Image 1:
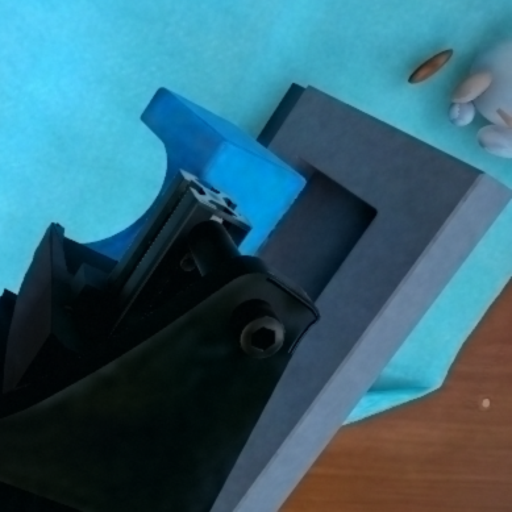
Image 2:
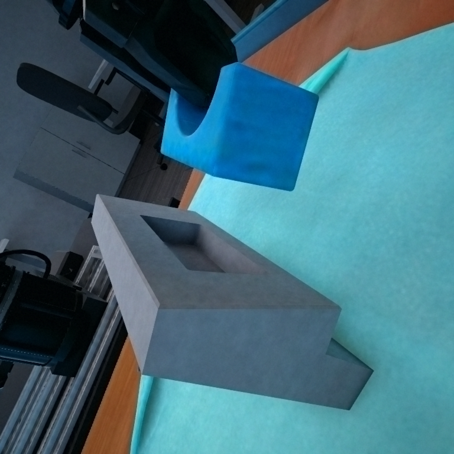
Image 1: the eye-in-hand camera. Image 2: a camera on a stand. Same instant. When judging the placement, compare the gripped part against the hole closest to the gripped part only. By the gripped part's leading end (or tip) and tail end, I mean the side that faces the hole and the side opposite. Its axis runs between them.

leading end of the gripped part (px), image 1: (203, 242)
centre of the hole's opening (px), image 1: (272, 269)
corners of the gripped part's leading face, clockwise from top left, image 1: (235, 124), (310, 181), (167, 372), (119, 288)
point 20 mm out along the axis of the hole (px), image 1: (225, 252)
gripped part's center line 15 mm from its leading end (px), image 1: (163, 227)
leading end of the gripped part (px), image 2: (216, 169)
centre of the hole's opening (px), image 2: (196, 240)
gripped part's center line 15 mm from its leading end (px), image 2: (225, 129)
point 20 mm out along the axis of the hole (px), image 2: (209, 191)
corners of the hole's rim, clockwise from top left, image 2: (139, 214), (201, 224), (273, 276), (187, 270)
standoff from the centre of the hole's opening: 28.5 mm
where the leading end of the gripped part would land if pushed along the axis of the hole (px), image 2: (197, 241)
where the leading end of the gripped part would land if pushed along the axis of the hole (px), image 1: (273, 266)
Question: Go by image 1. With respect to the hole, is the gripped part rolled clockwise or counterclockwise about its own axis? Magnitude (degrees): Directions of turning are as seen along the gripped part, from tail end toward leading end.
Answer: 2° clockwise
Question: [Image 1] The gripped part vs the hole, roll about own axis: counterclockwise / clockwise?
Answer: clockwise
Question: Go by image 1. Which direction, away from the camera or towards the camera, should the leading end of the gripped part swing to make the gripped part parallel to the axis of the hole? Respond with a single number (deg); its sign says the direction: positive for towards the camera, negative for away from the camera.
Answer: 3
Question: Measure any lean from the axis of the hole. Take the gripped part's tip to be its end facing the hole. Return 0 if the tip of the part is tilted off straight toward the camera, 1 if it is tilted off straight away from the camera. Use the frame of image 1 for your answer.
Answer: 1
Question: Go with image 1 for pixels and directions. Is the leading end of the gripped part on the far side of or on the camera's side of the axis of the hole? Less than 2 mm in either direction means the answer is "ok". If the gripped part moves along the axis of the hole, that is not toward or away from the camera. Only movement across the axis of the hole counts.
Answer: ok
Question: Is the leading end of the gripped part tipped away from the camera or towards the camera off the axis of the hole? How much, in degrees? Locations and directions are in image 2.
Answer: 3° away
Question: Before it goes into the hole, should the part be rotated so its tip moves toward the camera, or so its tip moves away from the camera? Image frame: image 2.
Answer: It should be rotated so its tip moves toward the camera.
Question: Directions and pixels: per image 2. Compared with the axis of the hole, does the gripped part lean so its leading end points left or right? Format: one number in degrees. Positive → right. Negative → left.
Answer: 2
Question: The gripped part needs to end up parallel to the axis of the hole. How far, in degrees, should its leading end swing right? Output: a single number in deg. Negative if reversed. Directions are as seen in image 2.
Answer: -2
